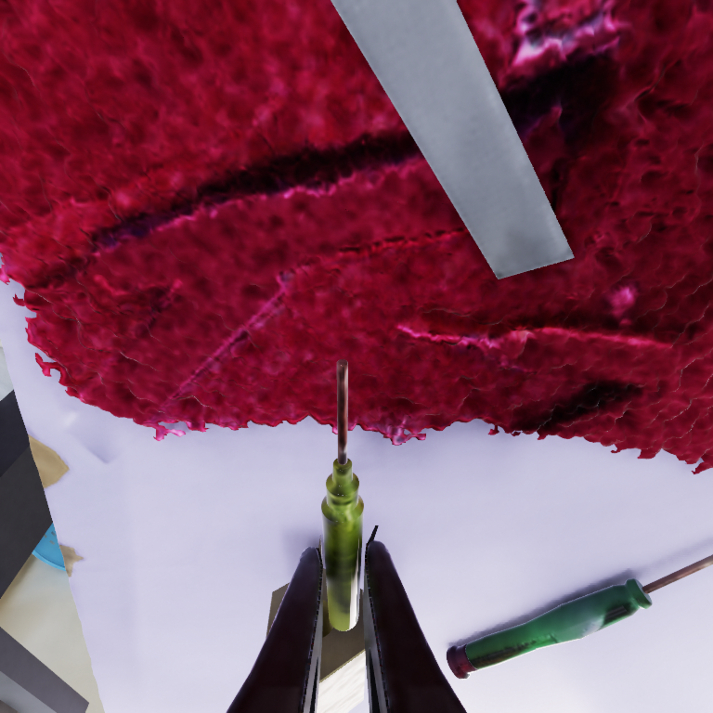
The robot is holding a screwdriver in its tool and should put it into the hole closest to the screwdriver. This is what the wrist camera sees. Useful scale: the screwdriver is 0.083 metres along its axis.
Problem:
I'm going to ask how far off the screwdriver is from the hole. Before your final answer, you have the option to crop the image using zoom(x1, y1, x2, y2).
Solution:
zoom(270, 473, 510, 713)
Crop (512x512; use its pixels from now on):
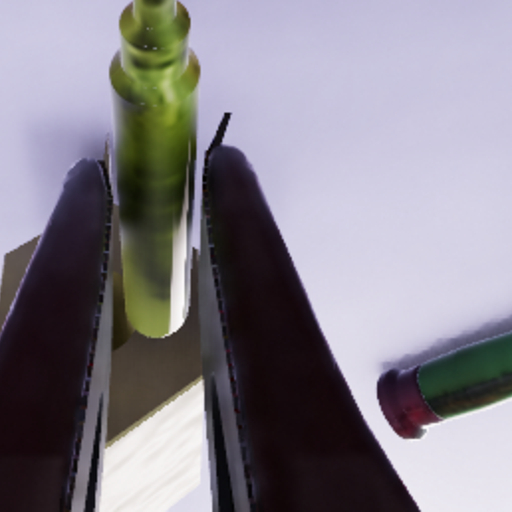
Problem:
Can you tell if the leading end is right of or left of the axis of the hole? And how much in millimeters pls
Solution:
8 mm right
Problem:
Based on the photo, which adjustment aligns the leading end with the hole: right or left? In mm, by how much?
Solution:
8 mm left
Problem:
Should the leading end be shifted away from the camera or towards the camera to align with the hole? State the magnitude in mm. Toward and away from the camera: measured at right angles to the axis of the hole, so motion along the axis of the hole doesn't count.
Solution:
9 mm away
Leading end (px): (157, 304)
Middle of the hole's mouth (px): (98, 311)
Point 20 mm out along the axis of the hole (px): (91, 239)
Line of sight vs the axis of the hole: 24°
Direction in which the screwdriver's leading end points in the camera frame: [-0.01, 0.84, 0.55]
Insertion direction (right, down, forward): [0.00, 0.84, 0.55]
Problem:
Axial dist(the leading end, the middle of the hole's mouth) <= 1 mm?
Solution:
No
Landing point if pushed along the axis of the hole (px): (159, 371)
